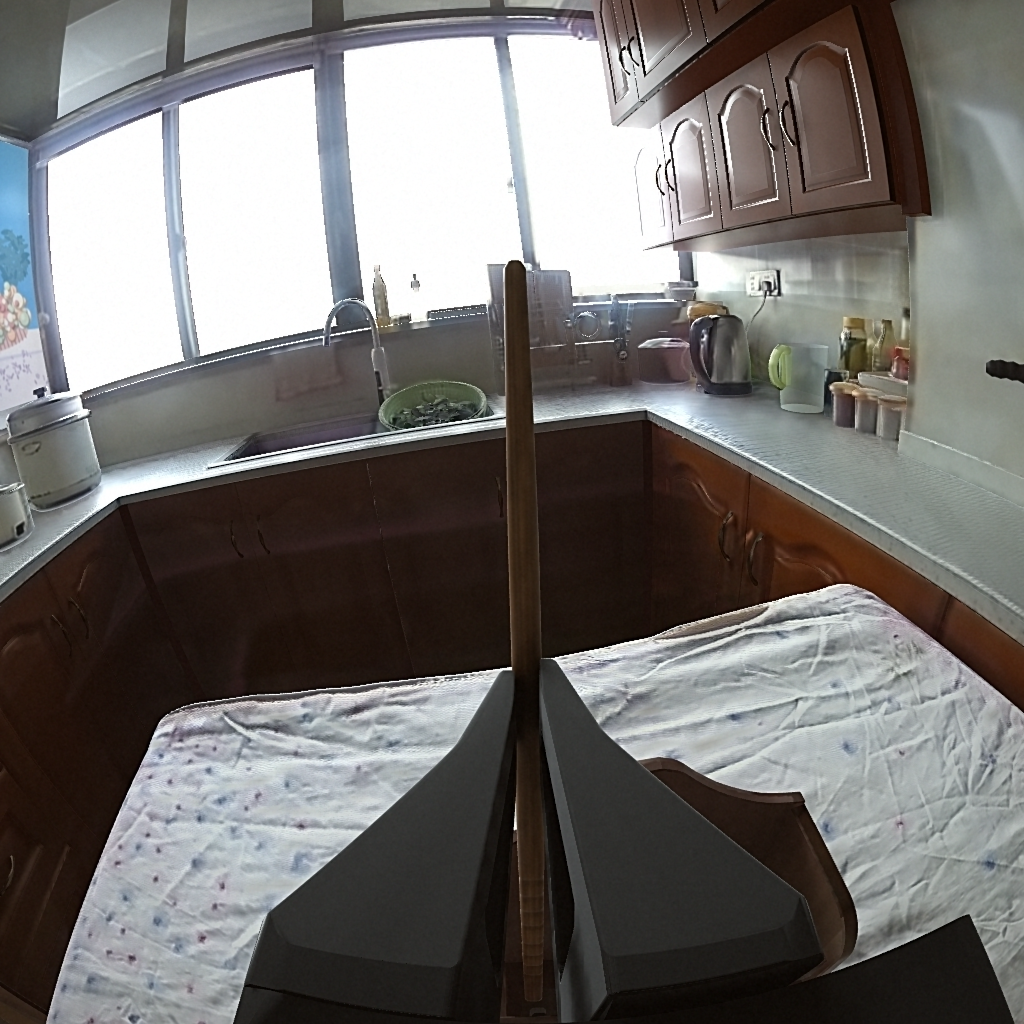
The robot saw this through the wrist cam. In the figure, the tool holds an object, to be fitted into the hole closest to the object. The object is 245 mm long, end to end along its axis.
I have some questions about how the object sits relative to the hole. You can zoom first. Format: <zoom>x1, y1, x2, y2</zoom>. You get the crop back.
<zoom>480, 924, 580, 1024</zoom>
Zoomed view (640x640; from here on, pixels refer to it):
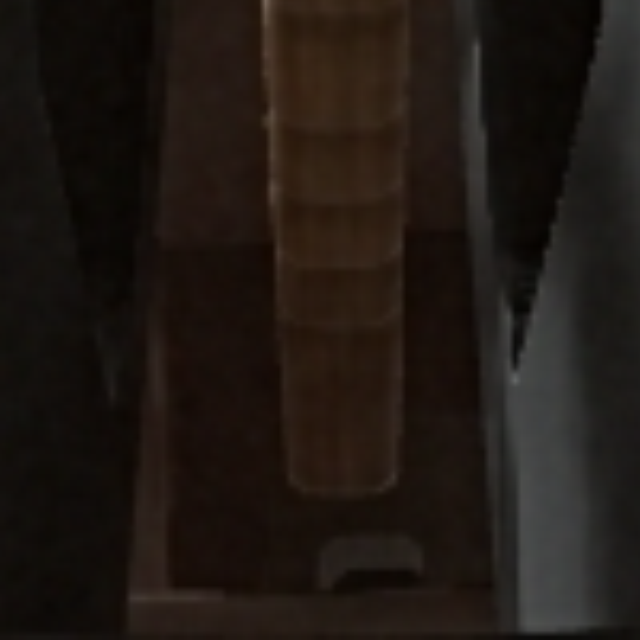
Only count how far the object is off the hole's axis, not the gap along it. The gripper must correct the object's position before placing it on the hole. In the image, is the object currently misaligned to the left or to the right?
To the right
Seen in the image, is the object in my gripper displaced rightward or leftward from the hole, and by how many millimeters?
Rightward, 1.4 mm
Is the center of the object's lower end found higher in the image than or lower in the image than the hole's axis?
lower
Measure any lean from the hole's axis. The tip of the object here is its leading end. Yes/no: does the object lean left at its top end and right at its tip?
no
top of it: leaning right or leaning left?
right
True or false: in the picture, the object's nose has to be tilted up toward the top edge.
True
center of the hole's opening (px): [370, 578]
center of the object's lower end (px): [342, 453]
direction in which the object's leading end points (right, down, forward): [0.03, 0.97, 0.25]
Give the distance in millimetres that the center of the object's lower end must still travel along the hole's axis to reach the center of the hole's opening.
Unclear from nearly end-on: roughly 43 to 73 mm. A look from the side would settle it.
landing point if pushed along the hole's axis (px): [389, 596]
